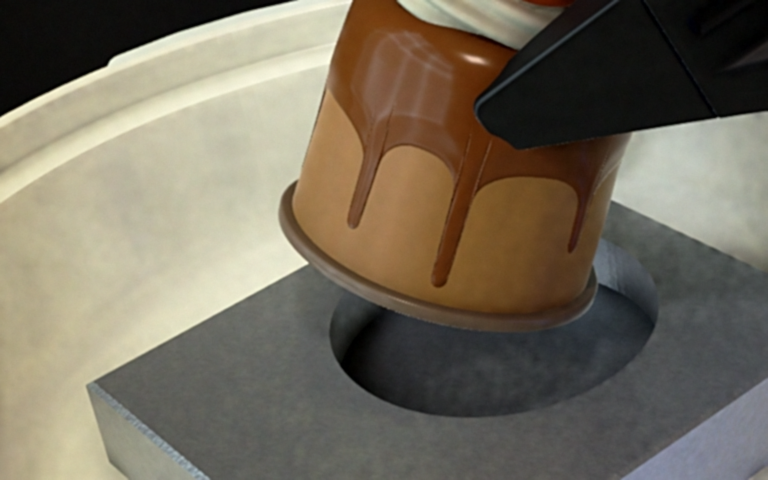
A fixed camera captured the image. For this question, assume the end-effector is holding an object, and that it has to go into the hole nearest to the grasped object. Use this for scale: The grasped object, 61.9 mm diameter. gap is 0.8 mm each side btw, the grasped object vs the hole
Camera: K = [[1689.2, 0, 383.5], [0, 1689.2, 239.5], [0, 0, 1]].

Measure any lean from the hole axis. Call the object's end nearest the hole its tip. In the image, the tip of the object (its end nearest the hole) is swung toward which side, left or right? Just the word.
left

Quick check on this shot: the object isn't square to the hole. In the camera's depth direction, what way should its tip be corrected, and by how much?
Away from the camera, 7°

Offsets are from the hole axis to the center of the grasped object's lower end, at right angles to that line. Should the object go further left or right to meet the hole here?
right

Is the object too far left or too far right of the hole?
left

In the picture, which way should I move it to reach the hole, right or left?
right

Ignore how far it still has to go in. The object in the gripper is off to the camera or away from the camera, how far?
Away from the camera, 2.3 mm.
